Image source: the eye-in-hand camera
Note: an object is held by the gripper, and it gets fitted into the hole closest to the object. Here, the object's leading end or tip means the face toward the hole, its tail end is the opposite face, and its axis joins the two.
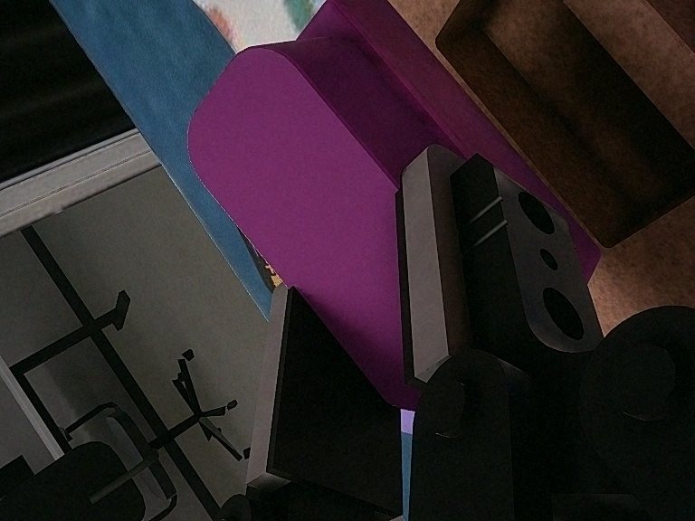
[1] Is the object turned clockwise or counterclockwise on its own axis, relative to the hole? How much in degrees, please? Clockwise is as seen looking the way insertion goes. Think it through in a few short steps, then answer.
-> Across its leading end, its midline runs from [330, 53] to [538, 300]
Matched to the hole, that would run from [326, 58] to [543, 297]
So it's rolled about 2° clockwise
Answer: clockwise, 2°

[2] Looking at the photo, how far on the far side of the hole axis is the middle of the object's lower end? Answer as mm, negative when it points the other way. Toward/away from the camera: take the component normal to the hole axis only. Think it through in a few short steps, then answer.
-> Leading end at [432, 175], hole at [557, 102]
Gap along the axis ≈ 34.5 mm
Pushed straight in, it lands at [537, 111]
Its miss has a component of 22.3 px farther from the camera
Scale that way ≈ 3.8 px/mm
Offset = 22.3 / 3.8 = 5.9 mm
Answer: 5.9

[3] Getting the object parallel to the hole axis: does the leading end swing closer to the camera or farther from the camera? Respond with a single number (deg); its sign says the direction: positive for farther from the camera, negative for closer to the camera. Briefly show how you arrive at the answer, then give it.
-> If it were straight, the object would be seen about 50° from end-on
It's seen about 26° from end-on
Its tail end leans 50 - 26 = 24° closer to the camera, so its leading end points farther from the camera
Answer: -24

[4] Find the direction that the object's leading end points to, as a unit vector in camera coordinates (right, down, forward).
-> [0.48, -0.34, 0.81]

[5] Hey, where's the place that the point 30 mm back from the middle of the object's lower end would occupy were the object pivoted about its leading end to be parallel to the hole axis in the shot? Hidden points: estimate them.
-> [316, 246]
